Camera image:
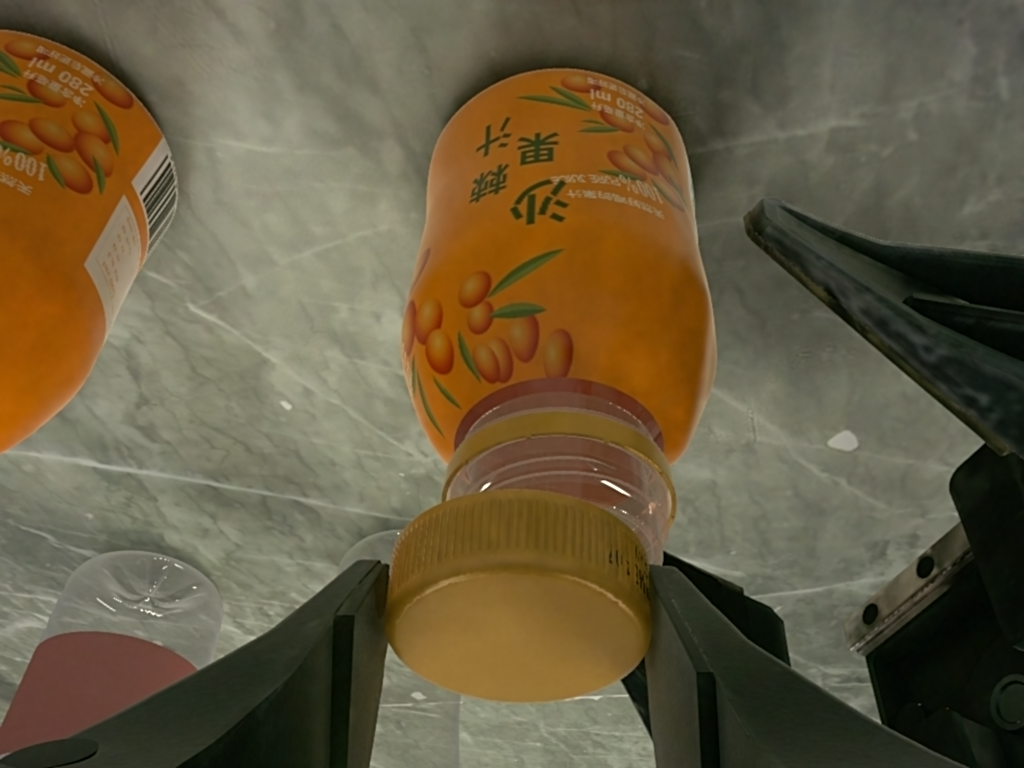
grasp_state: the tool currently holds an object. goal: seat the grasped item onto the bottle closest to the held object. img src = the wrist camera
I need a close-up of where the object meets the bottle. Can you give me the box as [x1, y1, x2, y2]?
[320, 258, 830, 768]
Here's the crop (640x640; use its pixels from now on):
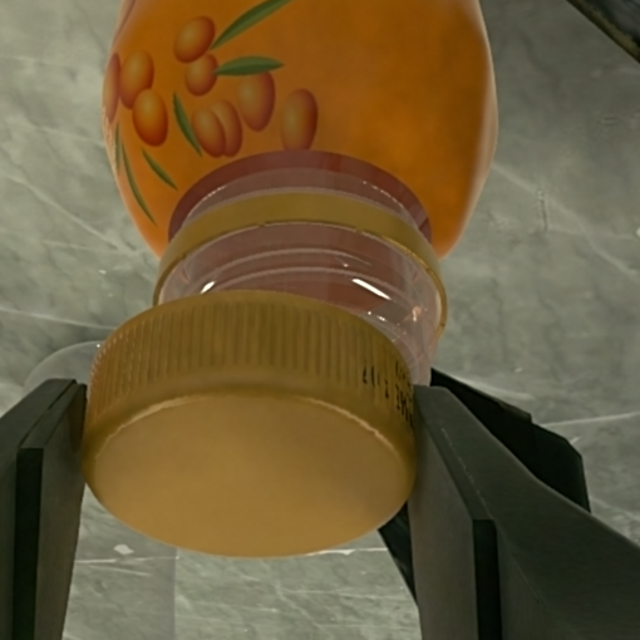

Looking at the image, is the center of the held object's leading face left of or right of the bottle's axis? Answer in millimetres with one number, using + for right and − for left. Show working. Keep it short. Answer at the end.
Leading end at [250, 391], bottle at [298, 380]
Gap along the axis ≈ 4.5 mm
Pushed straight on, it lands at [251, 361]
Its miss has a component of 47.3 px left
Scale that way ≈ 7.7 px/mm
Offset = 47.3 / 7.7 = 6.1 mm
Final answer: -6.1

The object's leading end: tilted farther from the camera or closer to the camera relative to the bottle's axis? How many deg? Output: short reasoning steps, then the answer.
Leading end at [250, 391]
10 mm back along its center line: [248, 461]
If it were straight, that would be at [248, 462]
The difference has a component of 0.7 px closer to the camera
At about 4.34 px/mm, that's 0.7 / 4.34 = 0.2 mm
Its back end leans asin(0.2 / 10) = 1° that way, so its leading end points farther from the camera
Final answer: 1° farther

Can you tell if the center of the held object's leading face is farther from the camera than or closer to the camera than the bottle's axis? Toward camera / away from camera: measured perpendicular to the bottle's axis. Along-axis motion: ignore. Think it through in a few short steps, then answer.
Leading end at [250, 391], bottle at [298, 380]
Gap along the axis ≈ 4.5 mm
Pushed straight on, it lands at [251, 361]
Its miss has a component of 18.2 px closer to the camera
Scale that way ≈ 4.43 px/mm
Offset = 18.2 / 4.43 = 4.1 mm
Final answer: closer
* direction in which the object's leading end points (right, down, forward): [0.04, -0.69, 0.72]
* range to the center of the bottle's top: 15.2 cm
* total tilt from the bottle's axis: 1°
